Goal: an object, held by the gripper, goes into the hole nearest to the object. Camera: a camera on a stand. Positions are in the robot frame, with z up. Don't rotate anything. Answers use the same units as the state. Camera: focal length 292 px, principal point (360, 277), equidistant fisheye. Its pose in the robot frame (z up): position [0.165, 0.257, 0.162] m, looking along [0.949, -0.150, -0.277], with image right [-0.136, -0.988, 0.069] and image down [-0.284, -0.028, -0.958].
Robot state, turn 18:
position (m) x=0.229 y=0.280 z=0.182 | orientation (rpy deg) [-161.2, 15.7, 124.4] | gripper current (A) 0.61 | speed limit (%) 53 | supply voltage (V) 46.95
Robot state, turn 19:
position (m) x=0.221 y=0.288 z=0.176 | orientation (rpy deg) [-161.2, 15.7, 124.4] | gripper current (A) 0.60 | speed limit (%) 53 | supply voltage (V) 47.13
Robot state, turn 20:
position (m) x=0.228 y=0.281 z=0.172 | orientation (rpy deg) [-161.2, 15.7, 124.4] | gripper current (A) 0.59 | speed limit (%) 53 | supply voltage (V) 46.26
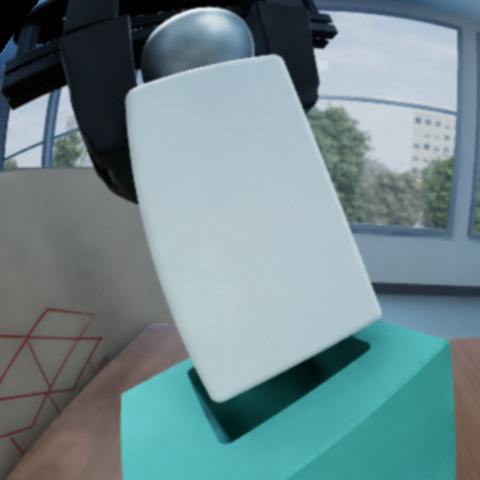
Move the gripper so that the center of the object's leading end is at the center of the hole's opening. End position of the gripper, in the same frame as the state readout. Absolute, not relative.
x=0.227 y=0.284 z=0.164
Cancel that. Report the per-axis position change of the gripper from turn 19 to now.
x=0.007 y=-0.007 z=-0.004
